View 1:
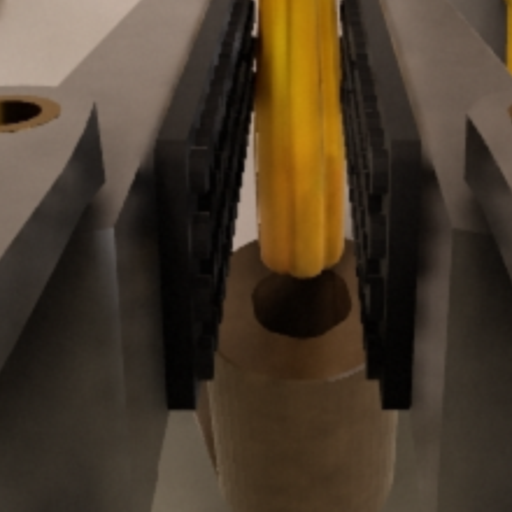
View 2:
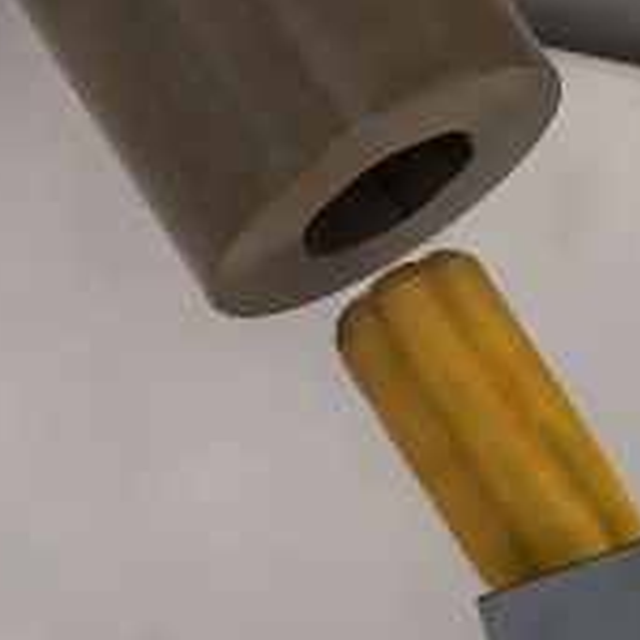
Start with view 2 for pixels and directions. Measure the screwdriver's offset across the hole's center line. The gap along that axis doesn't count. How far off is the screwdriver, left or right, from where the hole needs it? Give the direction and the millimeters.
3.4 mm left
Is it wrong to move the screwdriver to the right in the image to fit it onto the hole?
No
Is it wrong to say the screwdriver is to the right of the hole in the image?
Yes
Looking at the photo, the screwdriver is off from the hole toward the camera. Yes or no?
No
